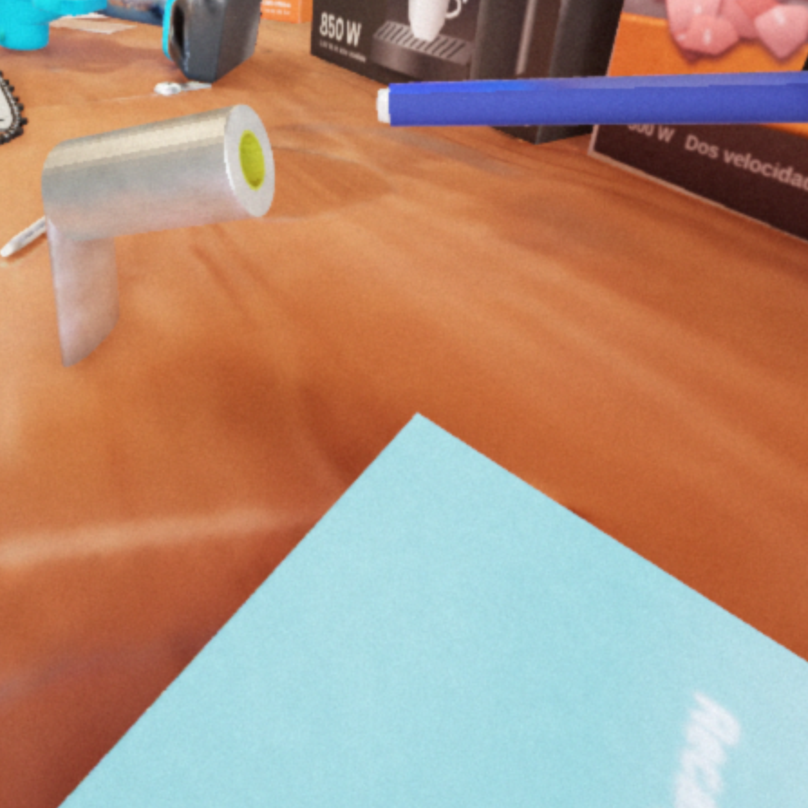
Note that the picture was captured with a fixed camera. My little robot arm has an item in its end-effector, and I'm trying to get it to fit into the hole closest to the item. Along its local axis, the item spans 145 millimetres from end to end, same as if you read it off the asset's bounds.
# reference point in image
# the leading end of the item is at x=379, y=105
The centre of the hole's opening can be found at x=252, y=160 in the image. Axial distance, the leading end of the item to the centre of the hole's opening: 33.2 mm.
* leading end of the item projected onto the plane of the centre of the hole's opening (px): x=243, y=131
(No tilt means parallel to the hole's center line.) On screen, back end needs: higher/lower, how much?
Higher, 10°
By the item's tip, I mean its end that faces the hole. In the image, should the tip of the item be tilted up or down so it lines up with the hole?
down
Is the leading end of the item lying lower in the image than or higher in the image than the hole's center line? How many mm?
higher, 7 mm
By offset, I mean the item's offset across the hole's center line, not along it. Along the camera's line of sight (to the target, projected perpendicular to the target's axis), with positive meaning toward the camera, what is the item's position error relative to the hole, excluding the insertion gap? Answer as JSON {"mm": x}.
{"mm": 2}
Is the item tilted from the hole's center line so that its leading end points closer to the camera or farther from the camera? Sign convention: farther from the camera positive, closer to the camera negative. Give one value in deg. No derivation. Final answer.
-2
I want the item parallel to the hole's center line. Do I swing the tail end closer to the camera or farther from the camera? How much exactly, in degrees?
closer, 2°
